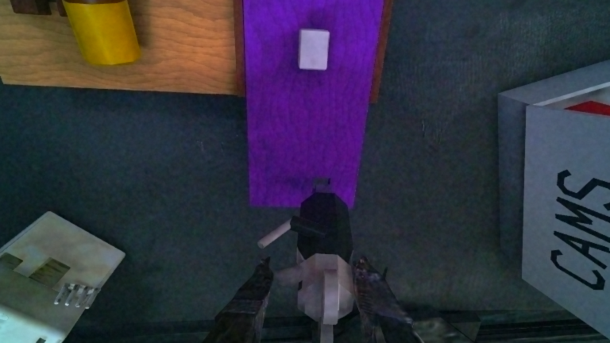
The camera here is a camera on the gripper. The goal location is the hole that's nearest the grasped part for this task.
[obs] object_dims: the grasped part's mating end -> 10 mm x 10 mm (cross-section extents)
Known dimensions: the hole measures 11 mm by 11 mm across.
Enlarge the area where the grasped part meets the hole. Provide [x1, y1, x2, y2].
[260, 150, 360, 250]
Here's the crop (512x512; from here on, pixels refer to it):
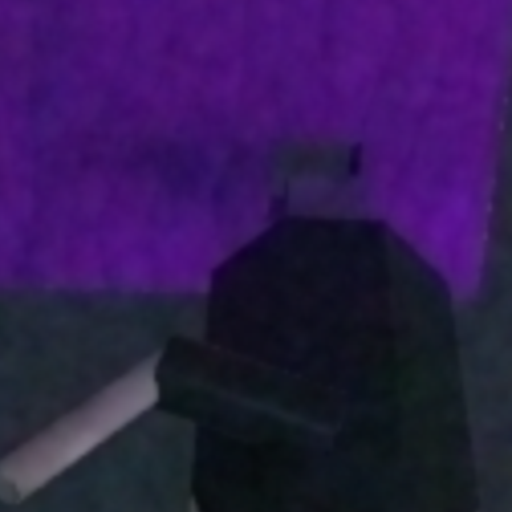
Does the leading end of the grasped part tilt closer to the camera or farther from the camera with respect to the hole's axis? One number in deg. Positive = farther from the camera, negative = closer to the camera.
-2.2
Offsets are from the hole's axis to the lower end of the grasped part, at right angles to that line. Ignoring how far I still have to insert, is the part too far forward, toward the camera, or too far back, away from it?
It's too far forward.
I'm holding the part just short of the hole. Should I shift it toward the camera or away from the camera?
I should shift it away from the camera.
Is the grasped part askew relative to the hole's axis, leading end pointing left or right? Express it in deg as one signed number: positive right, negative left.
+4.9
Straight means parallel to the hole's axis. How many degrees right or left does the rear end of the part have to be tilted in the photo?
4.9° right.
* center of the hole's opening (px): [312, 182]
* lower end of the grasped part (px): [324, 197]
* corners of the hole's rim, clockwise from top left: [271, 141], [360, 144], [351, 221], [265, 218]
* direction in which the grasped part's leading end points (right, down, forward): [0.04, -0.49, 0.87]
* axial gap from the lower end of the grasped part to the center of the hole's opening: 12.2 mm
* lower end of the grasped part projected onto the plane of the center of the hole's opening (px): [315, 151]
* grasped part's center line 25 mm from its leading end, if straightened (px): [344, 310]
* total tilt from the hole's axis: 5.4 degrees
